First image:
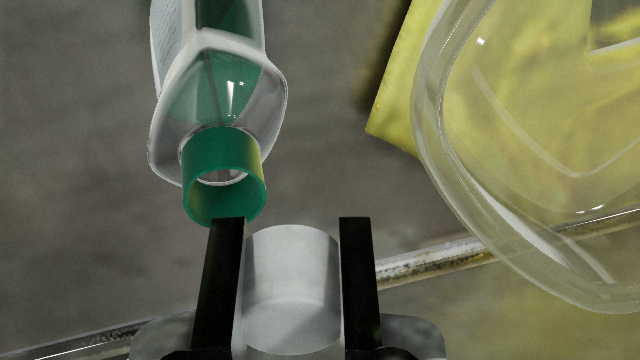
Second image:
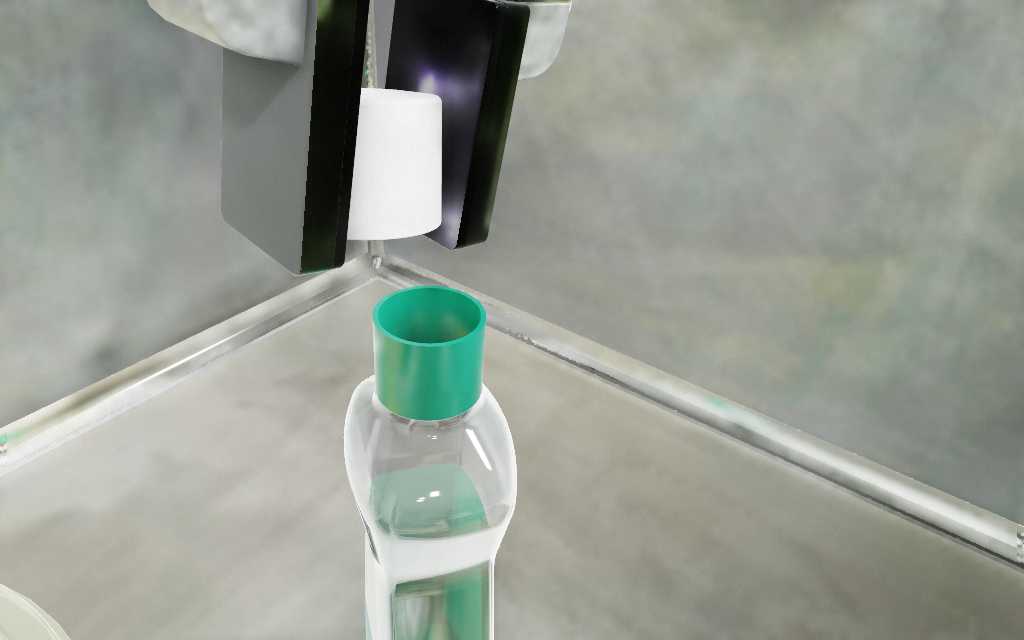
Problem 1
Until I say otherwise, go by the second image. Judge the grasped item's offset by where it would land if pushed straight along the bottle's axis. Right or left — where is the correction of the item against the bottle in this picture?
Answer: Right
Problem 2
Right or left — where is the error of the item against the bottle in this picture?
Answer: Left
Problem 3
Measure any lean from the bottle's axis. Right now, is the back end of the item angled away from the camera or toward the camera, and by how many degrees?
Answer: Away from the camera, 12.1 degrees
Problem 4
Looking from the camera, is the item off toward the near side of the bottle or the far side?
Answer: Near side
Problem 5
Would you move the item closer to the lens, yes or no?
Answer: No
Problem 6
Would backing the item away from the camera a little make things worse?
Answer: No
